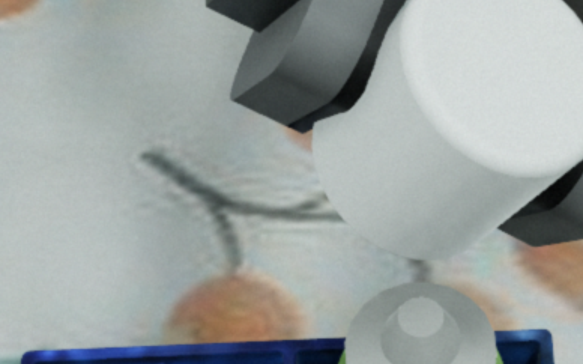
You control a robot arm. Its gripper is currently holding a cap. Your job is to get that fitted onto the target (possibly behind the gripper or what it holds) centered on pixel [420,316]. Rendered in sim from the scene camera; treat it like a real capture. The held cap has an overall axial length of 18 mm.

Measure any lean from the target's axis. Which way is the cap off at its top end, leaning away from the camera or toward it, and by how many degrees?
Toward the camera, 7°

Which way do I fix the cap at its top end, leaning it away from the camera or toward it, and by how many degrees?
Away from the camera, 7°

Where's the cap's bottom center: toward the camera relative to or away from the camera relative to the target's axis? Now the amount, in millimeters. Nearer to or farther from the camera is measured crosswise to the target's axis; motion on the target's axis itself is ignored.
away, 3.1 mm

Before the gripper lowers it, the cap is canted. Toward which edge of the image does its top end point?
Right

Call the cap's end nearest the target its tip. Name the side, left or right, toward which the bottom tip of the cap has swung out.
left
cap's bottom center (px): (408, 163)
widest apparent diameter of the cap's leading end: 211 px
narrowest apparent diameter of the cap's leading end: 167 px
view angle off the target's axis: 29 deg
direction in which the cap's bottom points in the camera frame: [-0.48, 0.33, 0.81]
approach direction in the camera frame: [-0.05, 0.48, 0.88]
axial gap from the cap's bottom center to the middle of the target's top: 21.4 mm
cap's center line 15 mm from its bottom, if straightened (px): (407, 52)
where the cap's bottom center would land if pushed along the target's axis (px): (409, 288)
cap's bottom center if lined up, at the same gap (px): (421, 194)
